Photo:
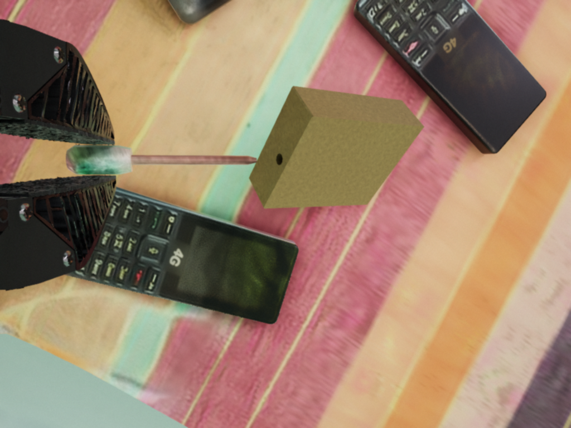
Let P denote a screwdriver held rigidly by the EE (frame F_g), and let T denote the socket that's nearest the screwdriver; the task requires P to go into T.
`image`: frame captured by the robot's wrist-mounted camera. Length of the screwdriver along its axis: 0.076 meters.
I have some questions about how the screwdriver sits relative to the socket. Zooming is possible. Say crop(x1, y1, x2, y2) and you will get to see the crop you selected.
crop(190, 100, 300, 210)
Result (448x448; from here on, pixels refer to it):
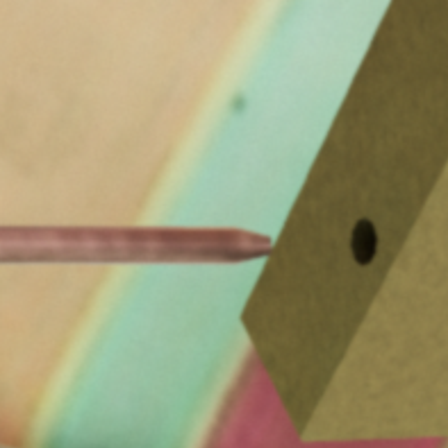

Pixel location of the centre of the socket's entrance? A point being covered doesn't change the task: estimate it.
[363, 241]

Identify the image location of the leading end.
[270, 245]

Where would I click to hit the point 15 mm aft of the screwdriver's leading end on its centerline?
[127, 245]

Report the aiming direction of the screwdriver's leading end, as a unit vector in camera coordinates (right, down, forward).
[0.98, -0.02, 0.19]

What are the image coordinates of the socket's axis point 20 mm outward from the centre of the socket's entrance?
[192, 236]

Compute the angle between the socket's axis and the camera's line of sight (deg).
57

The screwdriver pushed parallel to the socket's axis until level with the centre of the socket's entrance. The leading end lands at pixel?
[323, 247]

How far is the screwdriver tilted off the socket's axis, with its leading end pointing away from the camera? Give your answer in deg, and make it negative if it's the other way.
-22

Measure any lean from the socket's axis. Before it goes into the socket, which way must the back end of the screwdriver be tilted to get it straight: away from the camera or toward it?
The back end must be tilted 22° toward the camera.

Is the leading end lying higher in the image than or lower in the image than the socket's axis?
Lower

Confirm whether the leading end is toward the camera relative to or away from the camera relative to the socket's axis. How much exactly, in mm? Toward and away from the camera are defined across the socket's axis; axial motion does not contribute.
8 mm away

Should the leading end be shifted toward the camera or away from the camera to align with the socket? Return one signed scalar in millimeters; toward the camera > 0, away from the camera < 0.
8

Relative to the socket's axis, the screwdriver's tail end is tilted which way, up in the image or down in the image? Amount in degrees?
1° down

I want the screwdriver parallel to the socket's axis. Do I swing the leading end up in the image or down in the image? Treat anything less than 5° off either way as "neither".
neither
